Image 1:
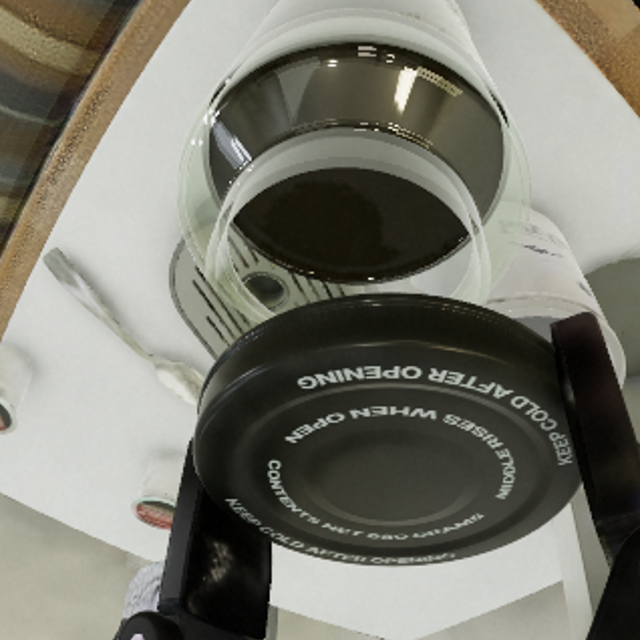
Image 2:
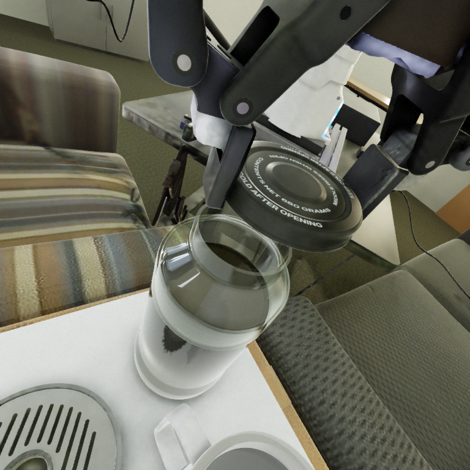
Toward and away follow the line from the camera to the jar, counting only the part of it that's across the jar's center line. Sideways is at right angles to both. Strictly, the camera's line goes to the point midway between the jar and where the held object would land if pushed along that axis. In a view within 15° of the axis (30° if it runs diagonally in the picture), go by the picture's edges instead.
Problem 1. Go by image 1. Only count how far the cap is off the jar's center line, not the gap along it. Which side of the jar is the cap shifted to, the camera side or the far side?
The far side, 6 mm.
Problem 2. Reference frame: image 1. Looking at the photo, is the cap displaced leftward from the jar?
No
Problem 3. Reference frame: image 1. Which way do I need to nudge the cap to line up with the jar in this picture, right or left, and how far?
Left, 9 mm
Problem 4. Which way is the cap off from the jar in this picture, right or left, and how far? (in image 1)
Right, 9 mm
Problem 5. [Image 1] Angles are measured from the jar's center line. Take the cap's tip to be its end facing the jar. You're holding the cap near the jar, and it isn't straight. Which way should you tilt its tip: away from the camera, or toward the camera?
away
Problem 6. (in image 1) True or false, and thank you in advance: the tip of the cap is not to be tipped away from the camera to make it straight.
False
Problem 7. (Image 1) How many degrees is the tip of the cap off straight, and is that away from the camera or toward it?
1.9°, toward the camera
